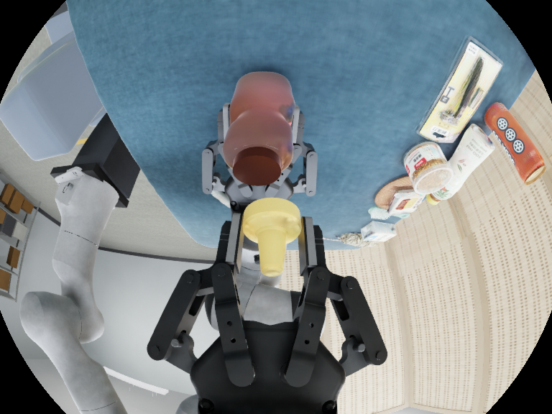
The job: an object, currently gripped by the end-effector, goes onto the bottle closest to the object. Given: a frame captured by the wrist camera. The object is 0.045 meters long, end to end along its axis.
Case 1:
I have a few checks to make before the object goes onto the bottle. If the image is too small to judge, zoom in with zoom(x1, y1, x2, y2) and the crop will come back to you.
zoom(160, 120, 350, 310)
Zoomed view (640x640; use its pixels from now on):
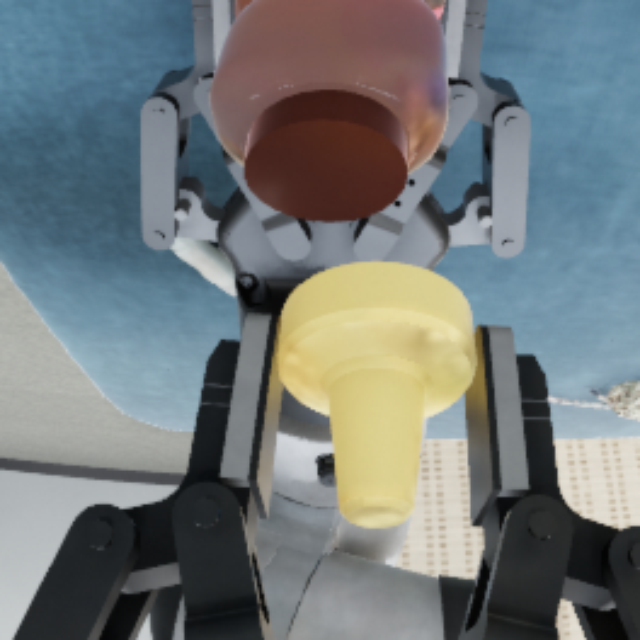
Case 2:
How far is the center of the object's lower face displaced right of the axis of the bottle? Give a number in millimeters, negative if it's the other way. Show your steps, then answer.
Leading end at [377, 323], bottle at [325, 176]
Gap along the axis ≈ 28.6 mm
Pushed straight on, it lands at [377, 215]
Its miss has a component of 53.1 px right
Scale that way ≈ 4.35 px/mm
Offset = 53.1 / 4.35 = 12.2 mm
=> 12.2
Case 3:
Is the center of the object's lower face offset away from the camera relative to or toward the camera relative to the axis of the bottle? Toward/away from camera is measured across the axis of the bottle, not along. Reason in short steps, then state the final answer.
Leading end at [377, 323], bottle at [325, 176]
Gap along the axis ≈ 28.6 mm
Pushed straight on, it lands at [377, 215]
Its miss has a component of 38.0 px away from the camera
Scale that way ≈ 2.59 px/mm
Offset = 38.0 / 2.59 = 14.7 mm
=> Away
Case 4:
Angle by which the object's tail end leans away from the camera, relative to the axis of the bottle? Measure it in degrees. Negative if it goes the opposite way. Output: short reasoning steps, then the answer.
If it were straight, the object would be seen about 64° from end-on
It's seen about 54° from end-on
Its tail end leans 64 - 54 = 10° toward the camera, so its leading end points away from the camera
=> -10
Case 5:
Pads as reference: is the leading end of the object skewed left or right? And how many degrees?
1° left
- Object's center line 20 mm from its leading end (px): [376, 403]
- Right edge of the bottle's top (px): [408, 179]
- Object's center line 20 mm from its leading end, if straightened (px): [377, 410]
